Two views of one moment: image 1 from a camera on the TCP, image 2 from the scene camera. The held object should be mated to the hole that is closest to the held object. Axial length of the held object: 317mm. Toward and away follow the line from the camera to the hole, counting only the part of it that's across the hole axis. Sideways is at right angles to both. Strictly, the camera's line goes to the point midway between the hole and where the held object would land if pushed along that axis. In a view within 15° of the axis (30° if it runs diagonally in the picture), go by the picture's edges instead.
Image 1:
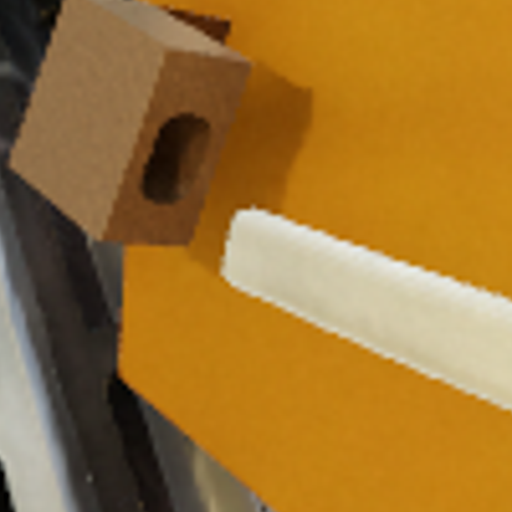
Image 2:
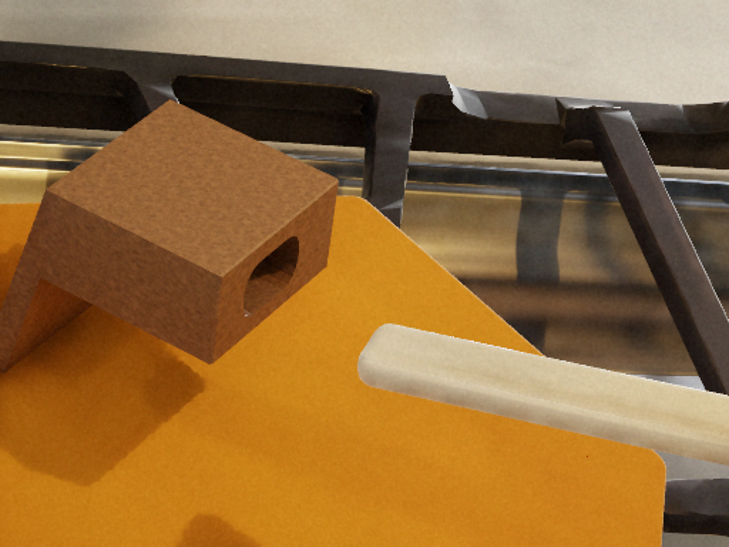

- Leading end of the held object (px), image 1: [238, 244]
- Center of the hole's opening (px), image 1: [176, 159]
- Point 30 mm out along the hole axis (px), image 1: [255, 215]
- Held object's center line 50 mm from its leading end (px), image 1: [387, 302]
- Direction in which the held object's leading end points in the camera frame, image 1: [-0.63, -0.04, 0.78]
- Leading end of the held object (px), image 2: [365, 351]
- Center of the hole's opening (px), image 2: [271, 276]
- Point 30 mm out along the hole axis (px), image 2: [395, 337]
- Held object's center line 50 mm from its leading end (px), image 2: [608, 407]
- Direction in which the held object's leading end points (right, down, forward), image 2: [-0.94, -0.21, 0.28]
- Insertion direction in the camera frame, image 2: [-0.84, -0.41, 0.36]
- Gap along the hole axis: 27.5 mm
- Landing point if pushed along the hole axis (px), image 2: [251, 294]
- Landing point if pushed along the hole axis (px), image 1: [166, 191]
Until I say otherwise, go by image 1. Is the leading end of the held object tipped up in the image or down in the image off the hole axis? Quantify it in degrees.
Down, 8 degrees
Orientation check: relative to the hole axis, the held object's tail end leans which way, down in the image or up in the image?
Up
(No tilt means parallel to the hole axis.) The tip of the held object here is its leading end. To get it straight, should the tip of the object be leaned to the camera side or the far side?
Lean it 11° to the camera side.
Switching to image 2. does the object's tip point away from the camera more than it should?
no
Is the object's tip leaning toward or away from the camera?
It's leaning toward the camera.
